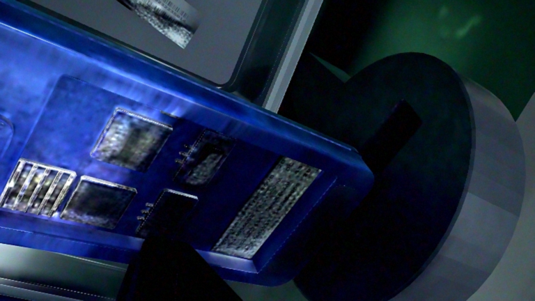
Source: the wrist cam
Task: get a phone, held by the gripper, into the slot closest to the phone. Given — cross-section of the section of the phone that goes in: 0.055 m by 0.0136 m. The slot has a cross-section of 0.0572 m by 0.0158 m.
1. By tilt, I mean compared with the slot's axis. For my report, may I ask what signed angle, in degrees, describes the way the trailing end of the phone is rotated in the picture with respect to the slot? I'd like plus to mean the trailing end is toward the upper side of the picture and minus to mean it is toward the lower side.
-3°
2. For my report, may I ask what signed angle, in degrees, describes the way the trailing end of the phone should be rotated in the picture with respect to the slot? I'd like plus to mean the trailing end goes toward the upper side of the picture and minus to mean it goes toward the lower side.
+3°
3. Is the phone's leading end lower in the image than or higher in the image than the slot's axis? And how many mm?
19.2 mm lower
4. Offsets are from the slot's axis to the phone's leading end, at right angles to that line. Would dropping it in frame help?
No
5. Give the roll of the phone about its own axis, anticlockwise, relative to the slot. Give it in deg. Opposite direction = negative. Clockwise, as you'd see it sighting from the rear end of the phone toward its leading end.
+1
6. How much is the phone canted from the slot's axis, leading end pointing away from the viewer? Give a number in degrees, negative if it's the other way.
+9
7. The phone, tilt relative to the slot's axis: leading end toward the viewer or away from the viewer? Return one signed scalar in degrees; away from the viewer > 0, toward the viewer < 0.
+9
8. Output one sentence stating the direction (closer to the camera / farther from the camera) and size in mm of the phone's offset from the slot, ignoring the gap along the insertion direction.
The phone is 2.6 mm farther from the camera.
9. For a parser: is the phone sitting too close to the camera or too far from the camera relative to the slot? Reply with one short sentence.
It is too far from the camera.
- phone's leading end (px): [324, 223]
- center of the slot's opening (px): [357, 174]
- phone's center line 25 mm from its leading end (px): [267, 207]
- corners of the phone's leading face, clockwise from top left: [359, 158], [379, 184], [291, 284], [277, 256]
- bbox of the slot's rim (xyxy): [304, 96, 423, 249]
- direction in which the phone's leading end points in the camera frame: [0.76, 0.28, 0.58]
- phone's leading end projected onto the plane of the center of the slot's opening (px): [332, 226]
